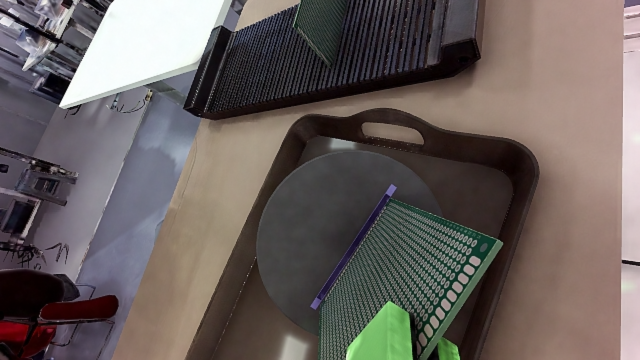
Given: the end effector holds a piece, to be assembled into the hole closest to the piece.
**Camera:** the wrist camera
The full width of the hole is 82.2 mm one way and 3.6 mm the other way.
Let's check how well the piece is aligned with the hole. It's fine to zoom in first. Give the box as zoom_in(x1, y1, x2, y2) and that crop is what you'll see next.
zoom_in(280, 150, 490, 360)
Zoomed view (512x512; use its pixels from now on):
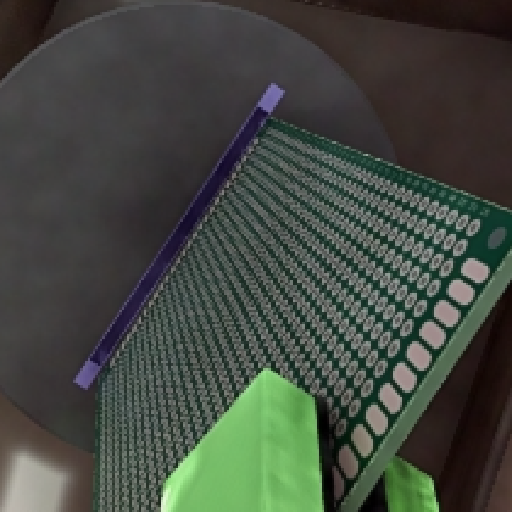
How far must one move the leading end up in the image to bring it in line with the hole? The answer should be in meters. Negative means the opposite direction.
0.0009
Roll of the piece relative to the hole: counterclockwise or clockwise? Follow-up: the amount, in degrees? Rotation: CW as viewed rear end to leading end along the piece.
1 degree counterclockwise
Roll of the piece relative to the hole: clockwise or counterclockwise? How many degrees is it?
1 degree counterclockwise
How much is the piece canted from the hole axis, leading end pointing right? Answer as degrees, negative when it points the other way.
4
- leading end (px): (185, 250)
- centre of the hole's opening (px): (179, 235)
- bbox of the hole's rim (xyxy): [89, 105, 269, 366]
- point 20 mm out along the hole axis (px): (193, 255)
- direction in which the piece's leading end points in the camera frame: [0.02, -0.02, 1.00]
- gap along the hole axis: 0.0121 m
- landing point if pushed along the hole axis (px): (177, 239)
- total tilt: 4 degrees
